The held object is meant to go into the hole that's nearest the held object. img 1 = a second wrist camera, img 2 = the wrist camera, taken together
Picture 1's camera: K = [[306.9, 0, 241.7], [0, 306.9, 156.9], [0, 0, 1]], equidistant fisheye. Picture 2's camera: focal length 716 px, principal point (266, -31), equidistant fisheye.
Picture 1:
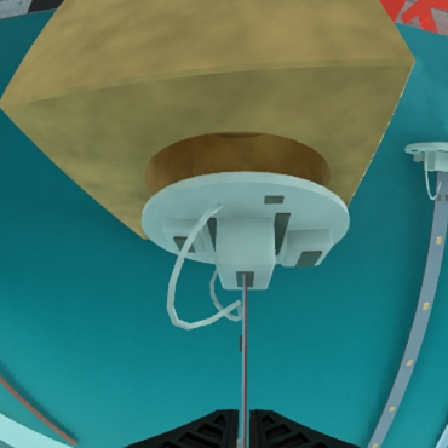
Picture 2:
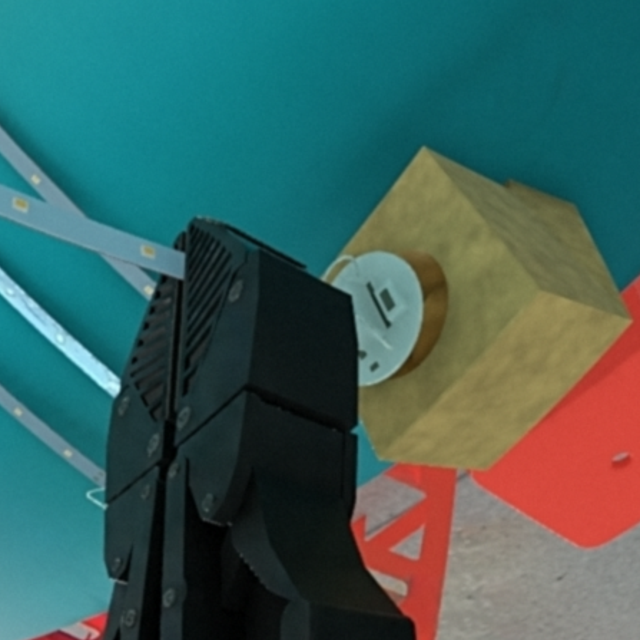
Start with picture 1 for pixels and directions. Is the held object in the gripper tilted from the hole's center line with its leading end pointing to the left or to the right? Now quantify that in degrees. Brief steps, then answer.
Leading end at (245, 227)
30 mm back along its center line: (244, 377)
If it were straight, that would be at (247, 375)
The difference has a component of 3.5 px to the left
At about 5.59 px/mm, that's 3.5 / 5.59 = 0.6 mm
Its tail end leans asin(0.6 / 30) = 1° that way, so its leading end points to the right
Answer: 1 degree right
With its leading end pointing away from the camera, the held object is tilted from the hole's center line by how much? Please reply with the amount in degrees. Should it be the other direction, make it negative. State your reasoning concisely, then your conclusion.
If it were straight, the held object would be seen about 71° from end-on
It's seen about 66° from end-on
Its tail end leans 71 - 66 = 5° nearer to the camera, so its leading end points further from the camera
Answer: 5
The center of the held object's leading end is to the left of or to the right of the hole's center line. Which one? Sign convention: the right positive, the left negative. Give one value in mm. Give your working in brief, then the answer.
Leading end at (245, 227), hole at (237, 186)
Gap along the axis ≈ 11.4 mm
Pushed straight in, it lands at (244, 178)
Its miss has a component of 7.1 px to the right
Scale that way ≈ 4.38 px/mm
Offset = 7.1 / 4.38 = 1.6 mm
Answer: 1.6
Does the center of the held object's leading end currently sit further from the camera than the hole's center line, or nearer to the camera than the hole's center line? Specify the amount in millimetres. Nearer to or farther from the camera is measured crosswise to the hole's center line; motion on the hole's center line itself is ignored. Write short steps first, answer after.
Picture 1: leading end at (245, 227), hole at (237, 186)
Picture 2: leading end at (370, 318), hole at (396, 313)
Let g be the gap along the axis, d the offset away from picture 1's camera, and s the offset to the right in picture 1
s ≈ 1.6 mm
In picture 1 it looks 8.4 mm out along the axis: 0.9 g + 0.44 d - 0.01 s = 8.4
In picture 2 it looks 3.8 mm across the axis (down is positive): -0.6 d + 0.8 s = 3.8
Solving: g = 11.4 mm, d = -4.2 mm
Answer: 4.2 mm nearer
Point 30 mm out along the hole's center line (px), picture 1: (238, 318)
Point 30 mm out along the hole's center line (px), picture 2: (323, 290)
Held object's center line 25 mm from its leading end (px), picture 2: (309, 303)
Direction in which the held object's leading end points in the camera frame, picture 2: [0.77, 0.46, 0.43]
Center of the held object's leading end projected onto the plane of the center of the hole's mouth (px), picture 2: (397, 326)
